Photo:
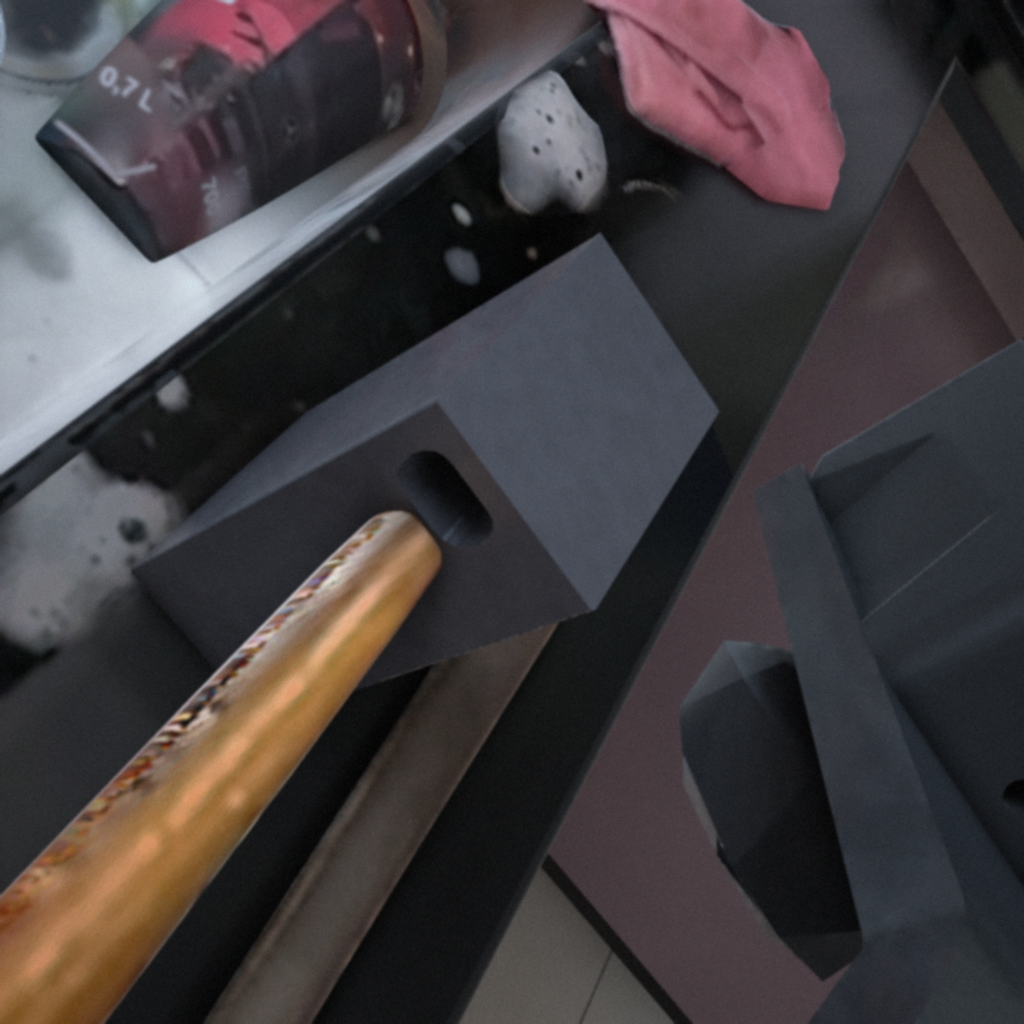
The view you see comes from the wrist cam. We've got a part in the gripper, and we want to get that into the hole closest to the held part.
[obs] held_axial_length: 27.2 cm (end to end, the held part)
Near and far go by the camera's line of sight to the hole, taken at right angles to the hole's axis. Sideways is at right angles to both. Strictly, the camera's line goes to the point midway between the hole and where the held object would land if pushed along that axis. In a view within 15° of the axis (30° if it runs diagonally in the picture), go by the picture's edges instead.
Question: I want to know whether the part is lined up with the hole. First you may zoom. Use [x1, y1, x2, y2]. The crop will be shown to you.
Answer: [130, 330, 550, 750]
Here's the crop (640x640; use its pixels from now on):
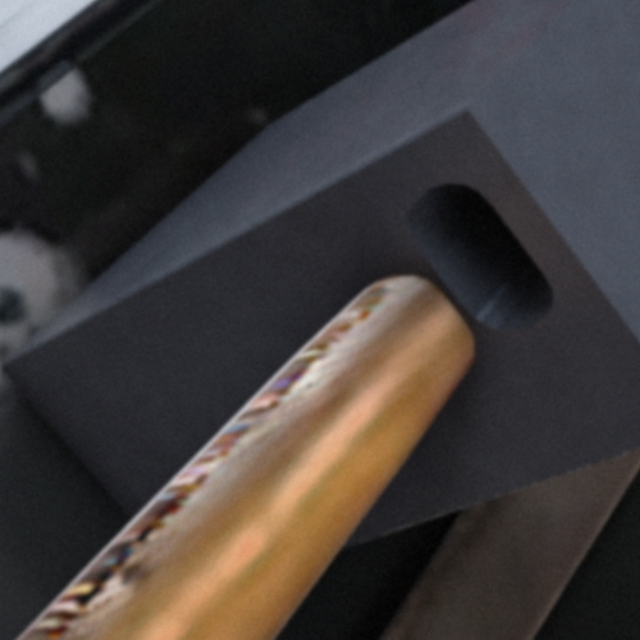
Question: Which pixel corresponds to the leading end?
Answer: (427, 316)
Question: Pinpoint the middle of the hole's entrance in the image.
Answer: (478, 259)
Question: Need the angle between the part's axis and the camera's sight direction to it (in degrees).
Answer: 50
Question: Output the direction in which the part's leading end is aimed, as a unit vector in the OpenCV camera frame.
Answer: [0.44, -0.57, 0.70]
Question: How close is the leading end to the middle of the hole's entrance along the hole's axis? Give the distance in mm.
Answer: 0.2 mm
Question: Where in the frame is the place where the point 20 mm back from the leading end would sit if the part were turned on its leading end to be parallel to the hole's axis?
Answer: (304, 458)
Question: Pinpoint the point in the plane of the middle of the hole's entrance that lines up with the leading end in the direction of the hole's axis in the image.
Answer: (428, 315)
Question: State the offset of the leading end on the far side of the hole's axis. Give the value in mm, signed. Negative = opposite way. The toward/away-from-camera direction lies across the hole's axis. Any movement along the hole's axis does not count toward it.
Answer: 9.6
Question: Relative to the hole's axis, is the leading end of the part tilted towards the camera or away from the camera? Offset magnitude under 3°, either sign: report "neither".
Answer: neither
